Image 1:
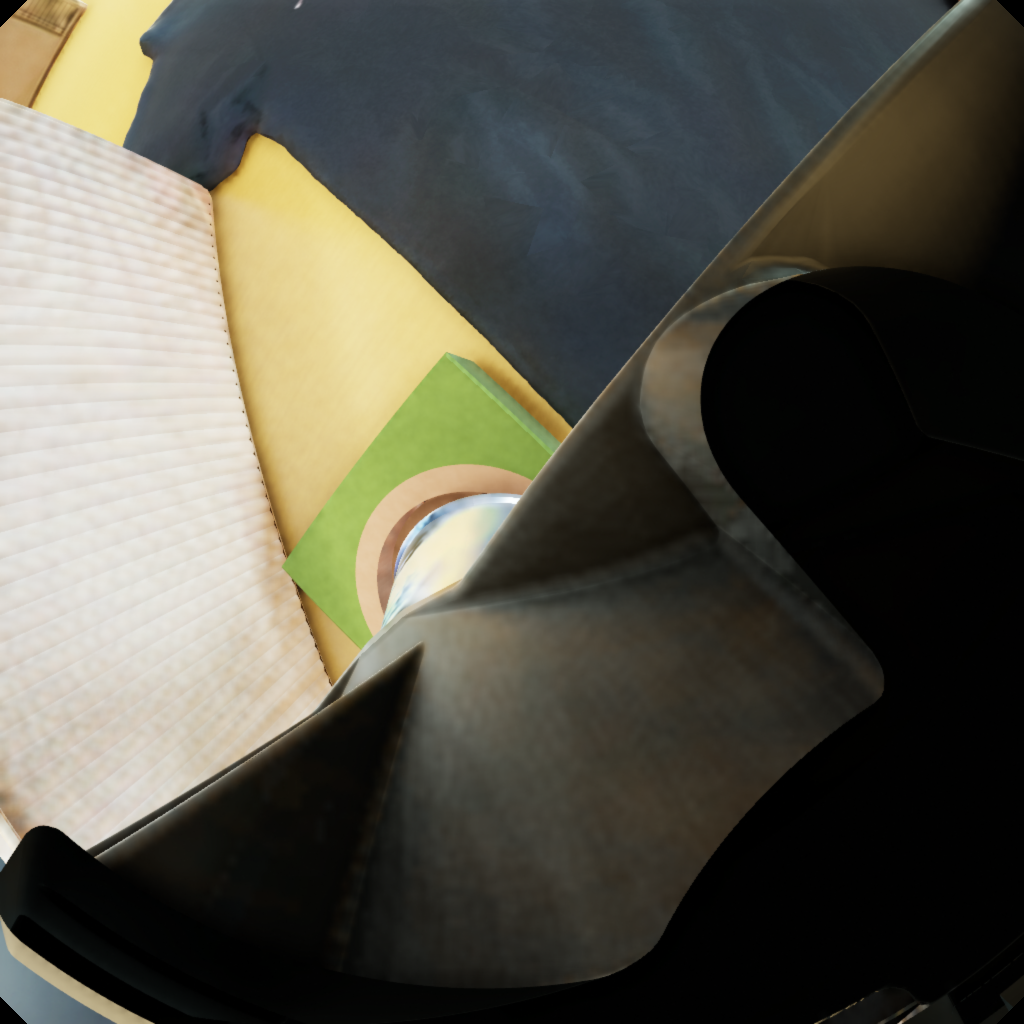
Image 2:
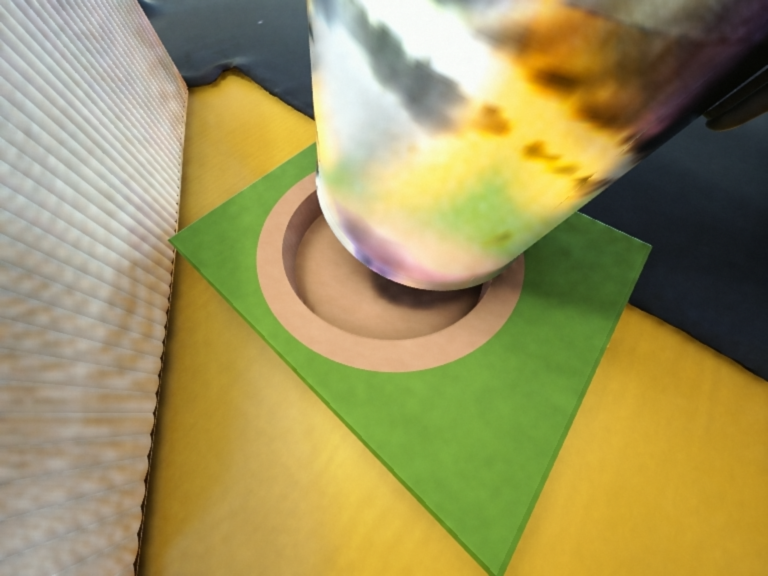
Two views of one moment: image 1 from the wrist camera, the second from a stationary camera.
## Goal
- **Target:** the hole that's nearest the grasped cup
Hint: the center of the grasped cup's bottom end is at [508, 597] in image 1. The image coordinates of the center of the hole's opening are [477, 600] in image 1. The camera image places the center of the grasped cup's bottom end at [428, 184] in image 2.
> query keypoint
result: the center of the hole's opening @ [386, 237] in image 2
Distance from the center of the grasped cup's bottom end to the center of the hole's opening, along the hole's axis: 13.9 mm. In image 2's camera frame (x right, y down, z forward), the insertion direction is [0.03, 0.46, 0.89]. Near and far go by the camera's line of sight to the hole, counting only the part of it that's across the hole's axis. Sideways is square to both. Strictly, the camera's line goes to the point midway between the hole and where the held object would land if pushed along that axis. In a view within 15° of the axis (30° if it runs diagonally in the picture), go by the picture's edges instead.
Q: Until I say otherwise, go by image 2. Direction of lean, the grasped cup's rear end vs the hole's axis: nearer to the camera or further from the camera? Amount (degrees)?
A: 13 deg nearer

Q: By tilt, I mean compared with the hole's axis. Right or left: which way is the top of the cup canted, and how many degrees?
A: Right, 9 degrees

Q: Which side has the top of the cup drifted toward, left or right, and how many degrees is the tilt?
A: Right, 9°

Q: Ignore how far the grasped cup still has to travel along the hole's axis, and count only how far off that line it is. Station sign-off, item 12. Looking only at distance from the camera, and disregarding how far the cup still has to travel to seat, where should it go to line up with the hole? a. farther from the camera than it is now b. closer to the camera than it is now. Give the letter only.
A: b

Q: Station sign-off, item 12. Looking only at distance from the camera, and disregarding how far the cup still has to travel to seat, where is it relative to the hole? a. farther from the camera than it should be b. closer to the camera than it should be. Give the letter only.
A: a
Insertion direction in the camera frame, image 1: [0.19, -0.20, 0.96]
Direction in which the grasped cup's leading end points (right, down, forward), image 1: [0.06, -0.44, 0.90]
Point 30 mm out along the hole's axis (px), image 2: [384, 152]
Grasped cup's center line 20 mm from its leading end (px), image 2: [453, 127]
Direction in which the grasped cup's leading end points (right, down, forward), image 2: [-0.10, 0.23, 0.97]
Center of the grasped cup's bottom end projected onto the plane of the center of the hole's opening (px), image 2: [423, 217]
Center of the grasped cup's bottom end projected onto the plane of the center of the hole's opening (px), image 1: [517, 581]

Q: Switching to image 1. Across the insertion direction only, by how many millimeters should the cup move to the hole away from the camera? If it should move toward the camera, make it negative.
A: +13.0 mm

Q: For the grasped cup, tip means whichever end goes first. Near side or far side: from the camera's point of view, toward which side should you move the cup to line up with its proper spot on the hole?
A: Far side
